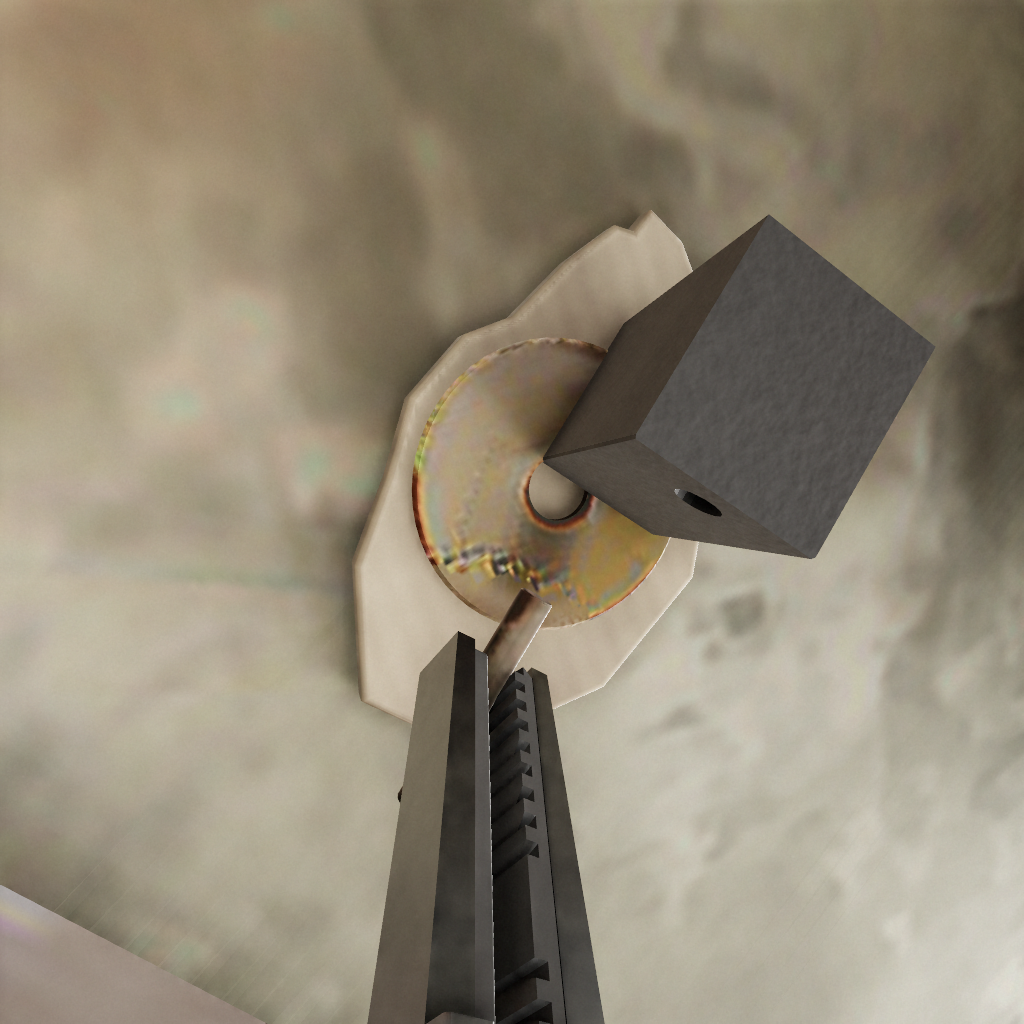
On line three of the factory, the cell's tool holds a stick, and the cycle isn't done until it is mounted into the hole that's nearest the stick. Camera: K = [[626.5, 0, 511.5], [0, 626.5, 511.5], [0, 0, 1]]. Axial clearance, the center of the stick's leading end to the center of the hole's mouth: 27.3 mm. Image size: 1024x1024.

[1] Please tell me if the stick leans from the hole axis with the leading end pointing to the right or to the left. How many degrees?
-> Right, 0.1 degrees
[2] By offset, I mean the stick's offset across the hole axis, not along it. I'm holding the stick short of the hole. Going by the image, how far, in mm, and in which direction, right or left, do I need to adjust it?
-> 15.2 mm, right
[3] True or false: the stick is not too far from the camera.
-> False
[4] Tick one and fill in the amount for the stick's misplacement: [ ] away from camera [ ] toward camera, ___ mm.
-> Away from camera, 6.5 mm
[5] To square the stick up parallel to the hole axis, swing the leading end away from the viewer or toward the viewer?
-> Away
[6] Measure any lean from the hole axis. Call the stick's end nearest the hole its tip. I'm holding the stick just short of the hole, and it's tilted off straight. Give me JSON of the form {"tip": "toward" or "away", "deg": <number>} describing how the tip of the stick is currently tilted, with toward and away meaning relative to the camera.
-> {"tip": "toward", "deg": 4.7}
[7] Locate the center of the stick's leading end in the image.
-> (537, 596)
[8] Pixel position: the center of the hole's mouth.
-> (697, 502)
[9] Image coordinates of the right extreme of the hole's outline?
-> (721, 516)
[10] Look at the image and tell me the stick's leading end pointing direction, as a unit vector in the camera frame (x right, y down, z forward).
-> [0.51, -0.86, -0.01]
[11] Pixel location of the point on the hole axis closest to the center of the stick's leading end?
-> (614, 644)
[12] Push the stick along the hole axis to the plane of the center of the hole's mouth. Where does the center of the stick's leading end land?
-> (615, 466)
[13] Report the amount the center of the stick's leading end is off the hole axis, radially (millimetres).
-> 16.6 mm
